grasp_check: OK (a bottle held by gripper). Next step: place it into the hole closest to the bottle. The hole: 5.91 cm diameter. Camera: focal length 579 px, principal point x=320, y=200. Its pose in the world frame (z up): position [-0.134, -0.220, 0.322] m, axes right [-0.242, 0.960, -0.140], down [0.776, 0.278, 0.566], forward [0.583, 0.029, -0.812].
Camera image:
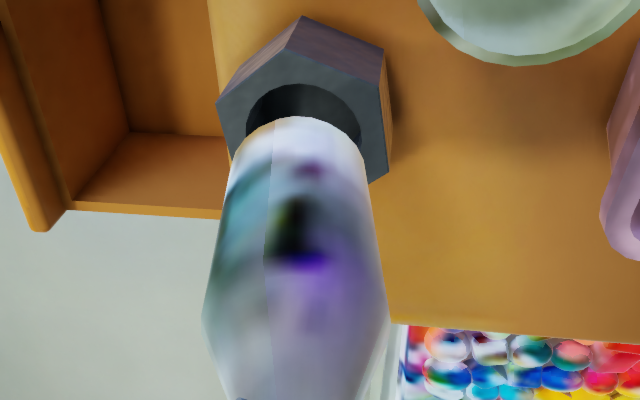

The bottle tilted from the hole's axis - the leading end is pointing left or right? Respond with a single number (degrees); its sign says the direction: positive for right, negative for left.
-9

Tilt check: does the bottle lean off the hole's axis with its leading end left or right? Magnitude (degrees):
Left, 9°

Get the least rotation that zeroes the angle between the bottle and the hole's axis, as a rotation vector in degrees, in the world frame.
[9, 3, 0]

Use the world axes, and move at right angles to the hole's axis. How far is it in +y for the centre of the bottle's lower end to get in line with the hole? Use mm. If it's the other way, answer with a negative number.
-3.0

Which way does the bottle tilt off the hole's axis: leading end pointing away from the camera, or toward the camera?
Away

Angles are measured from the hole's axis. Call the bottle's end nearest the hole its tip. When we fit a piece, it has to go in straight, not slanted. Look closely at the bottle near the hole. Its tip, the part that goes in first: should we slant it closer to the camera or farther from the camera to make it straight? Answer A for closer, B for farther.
A

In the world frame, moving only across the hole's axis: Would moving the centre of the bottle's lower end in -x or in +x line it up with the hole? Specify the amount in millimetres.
+x, 11.3 mm

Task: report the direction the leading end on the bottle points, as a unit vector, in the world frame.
[0.05, -0.16, -0.99]

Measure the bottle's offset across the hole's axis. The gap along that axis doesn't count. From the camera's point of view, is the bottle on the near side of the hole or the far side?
The near side.

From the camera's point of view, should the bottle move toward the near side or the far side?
Toward the far side.
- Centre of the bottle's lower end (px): x=298, y=169
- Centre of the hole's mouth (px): x=303, y=138
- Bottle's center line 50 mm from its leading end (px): x=297, y=241
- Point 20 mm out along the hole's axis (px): x=296, y=158
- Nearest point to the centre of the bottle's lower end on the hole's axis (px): x=286, y=188
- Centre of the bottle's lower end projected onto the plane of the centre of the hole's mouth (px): x=314, y=121
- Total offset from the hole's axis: 11.7 mm
